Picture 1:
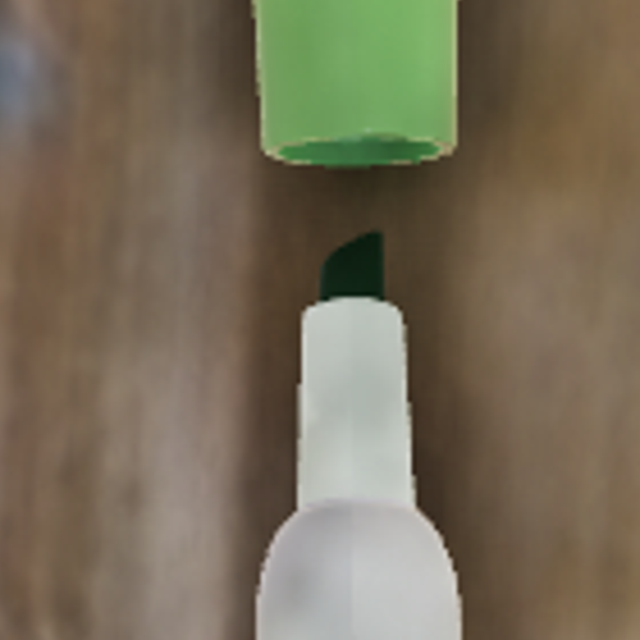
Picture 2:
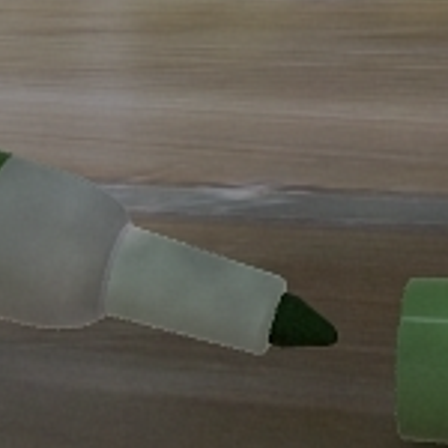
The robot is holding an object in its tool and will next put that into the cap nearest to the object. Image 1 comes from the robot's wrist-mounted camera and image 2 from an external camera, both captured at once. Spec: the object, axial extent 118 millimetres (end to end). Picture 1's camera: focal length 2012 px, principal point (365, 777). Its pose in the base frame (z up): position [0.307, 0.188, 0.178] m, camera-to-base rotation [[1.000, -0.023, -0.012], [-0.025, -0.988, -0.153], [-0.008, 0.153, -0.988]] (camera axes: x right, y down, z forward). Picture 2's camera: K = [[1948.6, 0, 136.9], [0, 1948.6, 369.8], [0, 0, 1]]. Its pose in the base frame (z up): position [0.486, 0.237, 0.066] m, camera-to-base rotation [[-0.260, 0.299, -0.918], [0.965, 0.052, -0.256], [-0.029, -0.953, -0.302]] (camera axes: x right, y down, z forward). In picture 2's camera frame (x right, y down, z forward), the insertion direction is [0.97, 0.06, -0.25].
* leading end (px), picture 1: (361, 232)
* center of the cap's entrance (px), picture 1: (359, 151)
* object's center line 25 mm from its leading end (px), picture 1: (367, 537)
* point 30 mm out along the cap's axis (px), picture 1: (368, 524)
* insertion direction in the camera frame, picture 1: [-0.02, -0.99, -0.15]
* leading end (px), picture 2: (339, 338)
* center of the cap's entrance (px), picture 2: (406, 358)
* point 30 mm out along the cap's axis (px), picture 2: (108, 342)
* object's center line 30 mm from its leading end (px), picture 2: (51, 251)
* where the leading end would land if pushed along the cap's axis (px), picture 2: (406, 341)
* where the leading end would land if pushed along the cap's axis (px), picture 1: (359, 147)

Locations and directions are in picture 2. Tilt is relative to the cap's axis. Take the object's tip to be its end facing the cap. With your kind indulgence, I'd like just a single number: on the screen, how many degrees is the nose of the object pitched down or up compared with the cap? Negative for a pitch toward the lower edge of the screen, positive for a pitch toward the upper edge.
-14°

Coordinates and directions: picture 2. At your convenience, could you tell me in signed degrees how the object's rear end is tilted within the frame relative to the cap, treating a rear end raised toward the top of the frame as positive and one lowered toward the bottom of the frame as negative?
+14°

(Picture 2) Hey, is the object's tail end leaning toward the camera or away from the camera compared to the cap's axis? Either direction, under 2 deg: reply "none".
toward

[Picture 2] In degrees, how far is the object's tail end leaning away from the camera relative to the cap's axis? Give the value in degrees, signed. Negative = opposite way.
-4

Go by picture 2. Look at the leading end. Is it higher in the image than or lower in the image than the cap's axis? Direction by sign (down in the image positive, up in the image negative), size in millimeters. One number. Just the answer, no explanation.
-1.6
